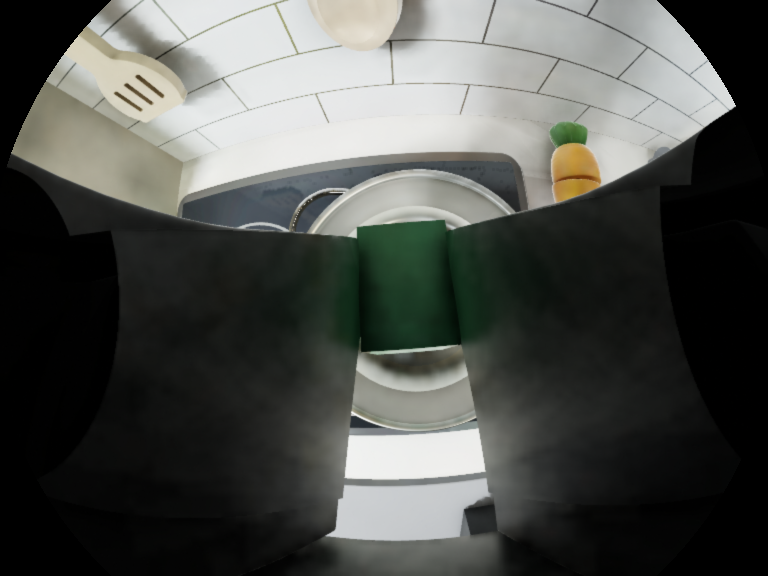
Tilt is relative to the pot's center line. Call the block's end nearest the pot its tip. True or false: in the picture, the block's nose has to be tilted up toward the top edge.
True

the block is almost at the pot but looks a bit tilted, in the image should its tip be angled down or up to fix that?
its tip should be angled up.

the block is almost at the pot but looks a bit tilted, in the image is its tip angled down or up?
its tip is angled down.

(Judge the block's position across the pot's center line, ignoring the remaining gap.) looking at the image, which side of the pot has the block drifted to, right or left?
left

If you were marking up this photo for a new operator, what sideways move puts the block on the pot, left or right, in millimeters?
Right, 7.1 mm

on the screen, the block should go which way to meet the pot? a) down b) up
b

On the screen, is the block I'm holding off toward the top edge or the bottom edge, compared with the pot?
bottom

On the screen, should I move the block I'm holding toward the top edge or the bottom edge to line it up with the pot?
top
